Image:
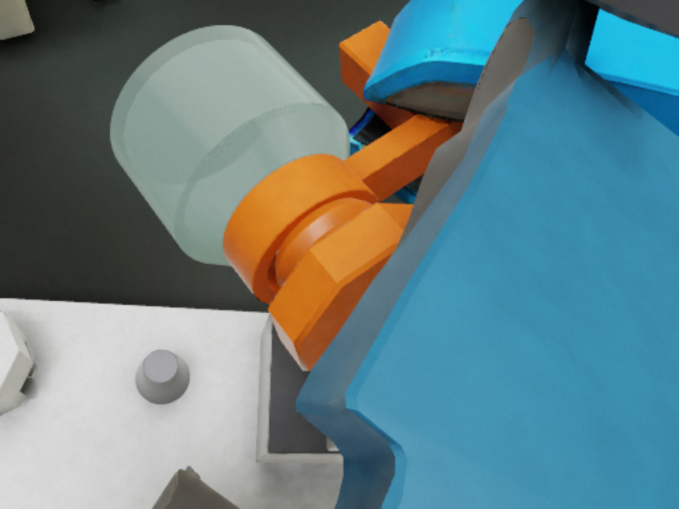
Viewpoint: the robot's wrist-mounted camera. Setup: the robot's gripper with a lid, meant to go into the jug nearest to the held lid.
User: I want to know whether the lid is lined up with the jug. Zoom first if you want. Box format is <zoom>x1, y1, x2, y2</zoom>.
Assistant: <zoom>210, 120, 440, 350</zoom>
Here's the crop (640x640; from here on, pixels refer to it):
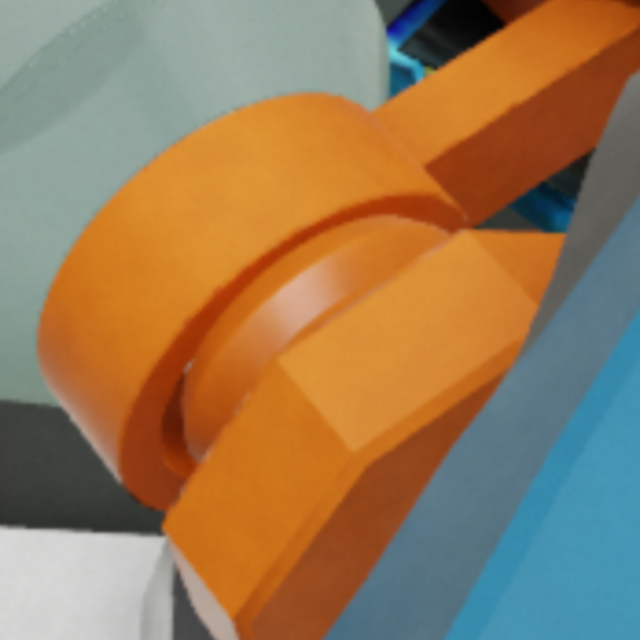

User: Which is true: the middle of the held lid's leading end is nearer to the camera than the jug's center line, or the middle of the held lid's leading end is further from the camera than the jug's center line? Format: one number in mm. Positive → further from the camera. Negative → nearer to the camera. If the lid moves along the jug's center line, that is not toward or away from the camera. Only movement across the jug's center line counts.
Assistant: -4.7

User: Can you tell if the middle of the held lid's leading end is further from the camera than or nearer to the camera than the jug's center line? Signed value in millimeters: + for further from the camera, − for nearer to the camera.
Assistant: -4.7

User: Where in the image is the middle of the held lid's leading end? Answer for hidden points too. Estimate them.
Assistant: (309, 332)

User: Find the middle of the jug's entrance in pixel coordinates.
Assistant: (303, 360)

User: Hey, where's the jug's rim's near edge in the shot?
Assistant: (248, 296)

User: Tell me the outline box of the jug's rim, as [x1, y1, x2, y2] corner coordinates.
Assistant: [159, 230, 438, 483]

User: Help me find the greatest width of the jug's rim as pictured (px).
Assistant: 344 px

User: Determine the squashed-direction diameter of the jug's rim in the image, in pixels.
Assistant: 155 px

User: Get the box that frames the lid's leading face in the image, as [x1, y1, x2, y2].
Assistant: [174, 208, 437, 447]

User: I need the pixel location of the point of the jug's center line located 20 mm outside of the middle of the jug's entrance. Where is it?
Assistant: (436, 517)

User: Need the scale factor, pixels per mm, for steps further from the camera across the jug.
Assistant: 4.9

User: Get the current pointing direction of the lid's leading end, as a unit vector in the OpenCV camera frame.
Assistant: [-0.59, -0.69, 0.43]

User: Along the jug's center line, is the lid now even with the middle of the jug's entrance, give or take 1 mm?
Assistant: Yes

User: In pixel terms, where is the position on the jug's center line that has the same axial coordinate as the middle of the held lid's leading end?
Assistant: (307, 364)

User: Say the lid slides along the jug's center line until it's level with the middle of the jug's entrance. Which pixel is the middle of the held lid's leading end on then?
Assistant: (306, 327)
